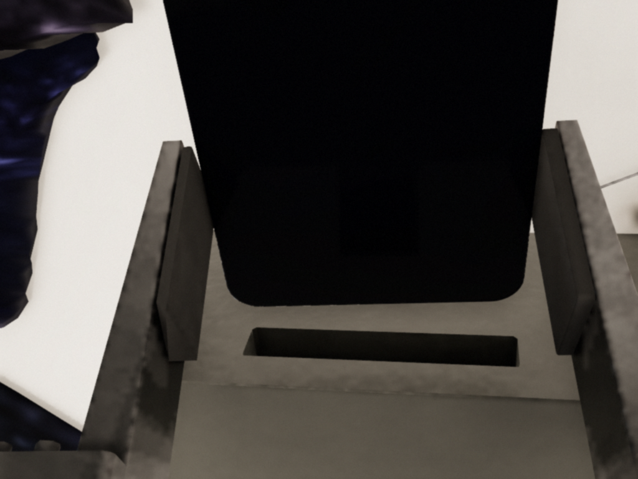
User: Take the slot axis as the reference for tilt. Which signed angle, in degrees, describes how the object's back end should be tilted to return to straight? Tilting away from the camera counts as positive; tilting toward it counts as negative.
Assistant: +9°
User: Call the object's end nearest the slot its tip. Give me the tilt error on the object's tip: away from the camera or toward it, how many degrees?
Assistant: Away from the camera, 9°
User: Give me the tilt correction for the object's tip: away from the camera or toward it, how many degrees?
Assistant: Toward the camera, 9°
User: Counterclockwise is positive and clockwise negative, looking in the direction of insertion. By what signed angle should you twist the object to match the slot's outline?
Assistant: -6°
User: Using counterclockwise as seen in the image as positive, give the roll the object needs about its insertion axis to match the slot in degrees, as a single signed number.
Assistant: -6
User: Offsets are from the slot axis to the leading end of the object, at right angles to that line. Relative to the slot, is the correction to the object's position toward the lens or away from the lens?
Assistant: Away from the lens
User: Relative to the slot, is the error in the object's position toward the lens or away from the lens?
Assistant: Toward the lens
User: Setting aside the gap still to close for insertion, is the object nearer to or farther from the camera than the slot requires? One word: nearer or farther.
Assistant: nearer
